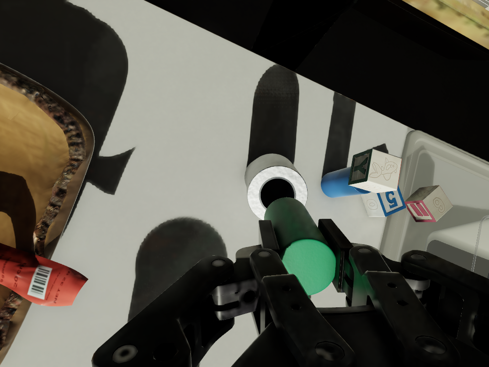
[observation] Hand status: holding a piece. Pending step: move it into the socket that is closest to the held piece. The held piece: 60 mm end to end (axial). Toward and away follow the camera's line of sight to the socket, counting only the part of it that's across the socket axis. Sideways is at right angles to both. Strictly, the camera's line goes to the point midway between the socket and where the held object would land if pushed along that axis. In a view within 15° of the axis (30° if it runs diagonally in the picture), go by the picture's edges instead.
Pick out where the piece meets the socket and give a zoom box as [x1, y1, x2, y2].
[170, 130, 320, 280]
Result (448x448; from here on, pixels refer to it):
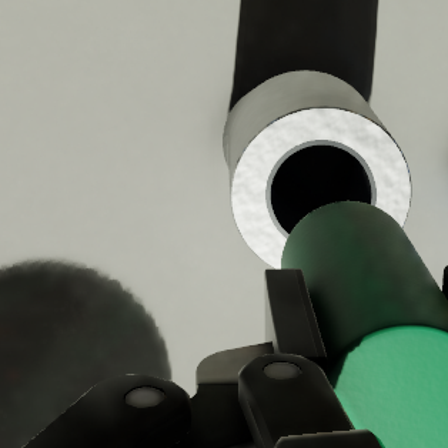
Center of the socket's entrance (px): (321, 195)
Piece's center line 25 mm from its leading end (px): (366, 312)
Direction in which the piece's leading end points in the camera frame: [-0.02, -0.25, 0.97]
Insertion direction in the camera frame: [-0.01, -0.27, 0.96]
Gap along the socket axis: 70.4 mm
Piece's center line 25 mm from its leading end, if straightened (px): (364, 314)
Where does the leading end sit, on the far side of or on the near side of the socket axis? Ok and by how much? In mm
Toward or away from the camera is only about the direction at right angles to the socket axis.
7.4 mm to the near side
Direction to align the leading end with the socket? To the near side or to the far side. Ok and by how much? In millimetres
7.4 mm to the far side
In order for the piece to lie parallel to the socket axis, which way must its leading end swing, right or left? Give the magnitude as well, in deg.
1.1° right
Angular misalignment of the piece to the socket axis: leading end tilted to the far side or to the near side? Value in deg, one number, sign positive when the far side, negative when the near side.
0.9
